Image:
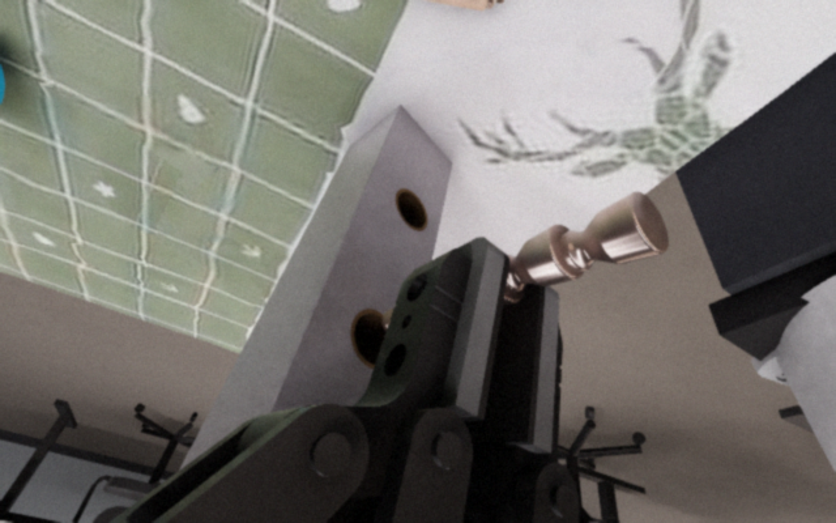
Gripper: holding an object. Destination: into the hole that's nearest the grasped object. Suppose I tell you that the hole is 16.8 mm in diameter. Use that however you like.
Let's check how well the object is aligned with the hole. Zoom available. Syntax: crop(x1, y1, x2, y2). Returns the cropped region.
crop(300, 240, 440, 380)
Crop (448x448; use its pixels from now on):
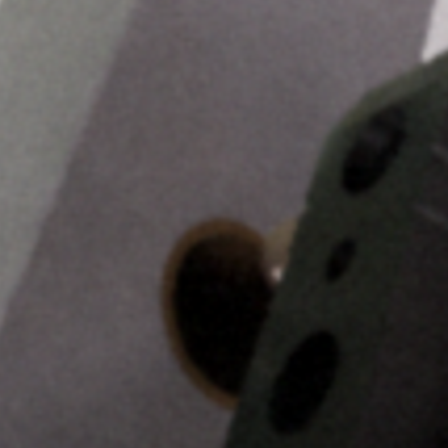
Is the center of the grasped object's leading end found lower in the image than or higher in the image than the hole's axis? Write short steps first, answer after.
Leading end at [294, 264], hole at [238, 314]
Gap along the axis ≈ 9.5 mm
Pushed straight in, it lands at [227, 290]
Its miss has a component of 26.1 px up in the image
Scale that way ≈ 10.07 px/mm
Offset = 26.1 / 10.07 = 2.6 mm
=> Higher
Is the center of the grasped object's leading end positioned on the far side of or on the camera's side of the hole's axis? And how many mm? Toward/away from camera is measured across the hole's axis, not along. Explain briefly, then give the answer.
Leading end at [294, 264], hole at [238, 314]
Gap along the axis ≈ 9.5 mm
Pushed straight in, it lands at [227, 290]
Its miss has a component of 2.0 px towards the camera
Scale that way ≈ 7.12 px/mm
Offset = 2.0 / 7.12 = 0.3 mm
=> Camera's side, 0.3 mm
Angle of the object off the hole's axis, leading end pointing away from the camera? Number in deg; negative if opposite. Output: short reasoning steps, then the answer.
If it were straight, the object would be seen about 48° from end-on
It's seen about 36° from end-on
Its tail end leans 48 - 36 = 12° towards the camera, so its leading end points away from the camera
=> +12
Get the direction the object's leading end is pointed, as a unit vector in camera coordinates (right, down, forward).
[-0.60, 0.33, 0.73]
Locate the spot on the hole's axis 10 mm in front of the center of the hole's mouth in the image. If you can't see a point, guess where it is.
[308, 287]
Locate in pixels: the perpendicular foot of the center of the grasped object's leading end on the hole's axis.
[305, 289]
